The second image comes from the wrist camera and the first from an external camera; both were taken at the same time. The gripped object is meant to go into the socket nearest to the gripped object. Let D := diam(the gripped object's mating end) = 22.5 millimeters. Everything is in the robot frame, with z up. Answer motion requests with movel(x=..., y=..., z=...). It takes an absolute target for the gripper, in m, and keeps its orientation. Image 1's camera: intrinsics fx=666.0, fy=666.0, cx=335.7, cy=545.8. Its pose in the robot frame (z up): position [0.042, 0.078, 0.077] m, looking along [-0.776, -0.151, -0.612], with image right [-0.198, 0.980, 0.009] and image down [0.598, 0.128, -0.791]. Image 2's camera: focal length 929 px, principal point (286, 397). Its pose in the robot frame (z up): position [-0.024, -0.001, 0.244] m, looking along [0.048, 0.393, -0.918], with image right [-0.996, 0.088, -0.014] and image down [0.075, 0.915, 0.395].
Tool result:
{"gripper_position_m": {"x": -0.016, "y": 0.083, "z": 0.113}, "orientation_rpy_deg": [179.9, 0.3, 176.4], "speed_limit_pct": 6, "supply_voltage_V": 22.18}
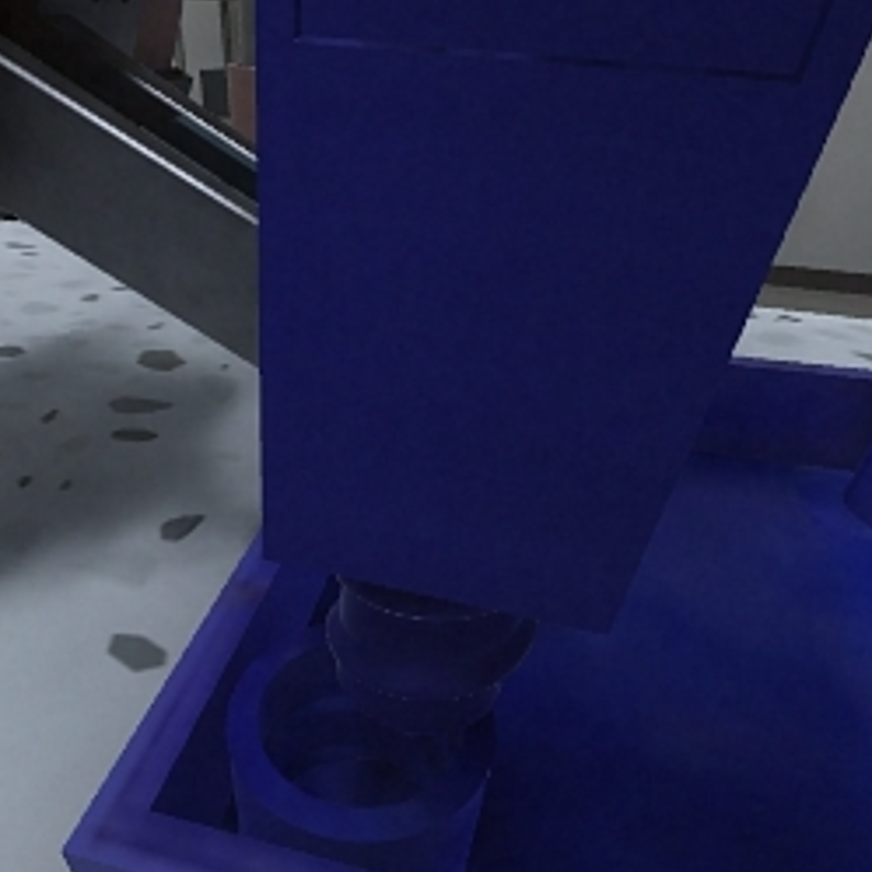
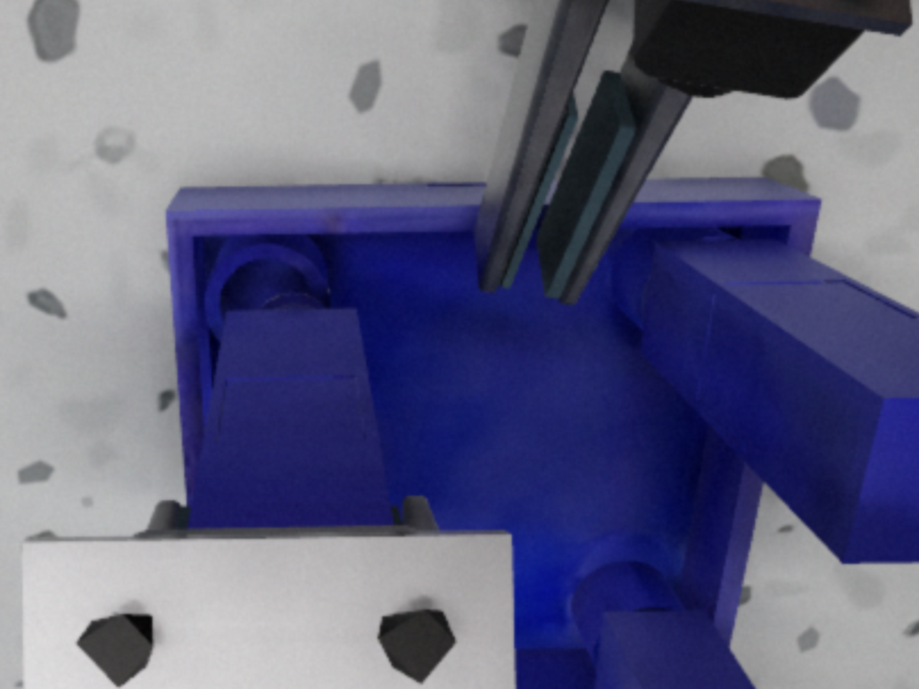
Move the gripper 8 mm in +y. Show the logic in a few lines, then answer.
Now at {"x": -0.016, "y": 0.083, "z": 0.113}
Move by {"x": 0.000, "y": 0.008, "z": 0.000}
x: -0.016 + 0.000 = -0.016
y: 0.083 + 0.008 = 0.091
z: 0.113 + 0.000 = 0.113
So: movel(x=-0.016, y=0.091, z=0.113)
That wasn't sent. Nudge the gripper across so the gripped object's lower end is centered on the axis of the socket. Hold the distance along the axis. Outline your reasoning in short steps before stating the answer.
Now at {"x": -0.016, "y": 0.083, "z": 0.113}
Move by {"x": 0.006, "y": -0.006, "z": 0.000}
x: -0.016 + 0.006 = -0.010
y: 0.083 - 0.006 = 0.077
z: 0.113 + 0.000 = 0.113
So: movel(x=-0.010, y=0.077, z=0.113)
